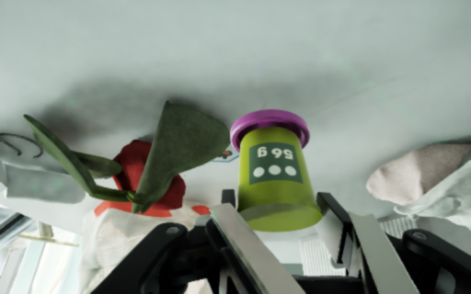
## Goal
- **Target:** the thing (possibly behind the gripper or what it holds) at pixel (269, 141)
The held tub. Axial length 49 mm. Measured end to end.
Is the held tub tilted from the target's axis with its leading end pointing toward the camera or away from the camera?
away

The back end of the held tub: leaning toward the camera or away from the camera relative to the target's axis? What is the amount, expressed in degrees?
toward, 2 degrees

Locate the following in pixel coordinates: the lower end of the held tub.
[269, 143]

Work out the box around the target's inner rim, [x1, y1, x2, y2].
[236, 122, 303, 157]

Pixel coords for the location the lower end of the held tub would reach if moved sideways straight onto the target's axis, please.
[269, 143]
